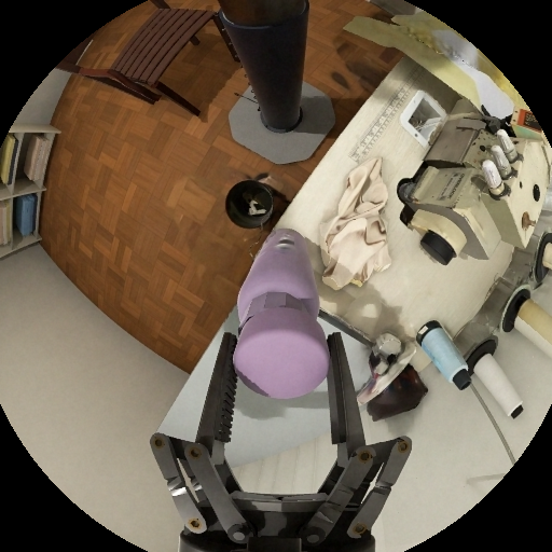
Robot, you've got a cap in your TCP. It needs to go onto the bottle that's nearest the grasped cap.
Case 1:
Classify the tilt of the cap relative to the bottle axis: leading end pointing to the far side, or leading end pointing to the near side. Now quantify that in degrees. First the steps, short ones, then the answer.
Leading end at (282, 343)
20 mm back along its center line: (281, 364)
If it were straight, that would be at (281, 365)
The difference has a component of 0.9 px to the near side
At about 1.16 px/mm, that's 0.9 / 1.16 = 0.8 mm
Its back end leans asin(0.8 / 20) = 2° that way, so its leading end points to the far side
Answer: far side, 2°
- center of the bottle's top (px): (274, 339)
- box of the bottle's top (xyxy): [238, 308, 310, 364]
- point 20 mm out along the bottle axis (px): (271, 360)
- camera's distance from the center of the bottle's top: 14.2 cm
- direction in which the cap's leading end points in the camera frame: [0.05, -0.34, 0.94]
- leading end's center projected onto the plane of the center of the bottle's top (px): (282, 340)
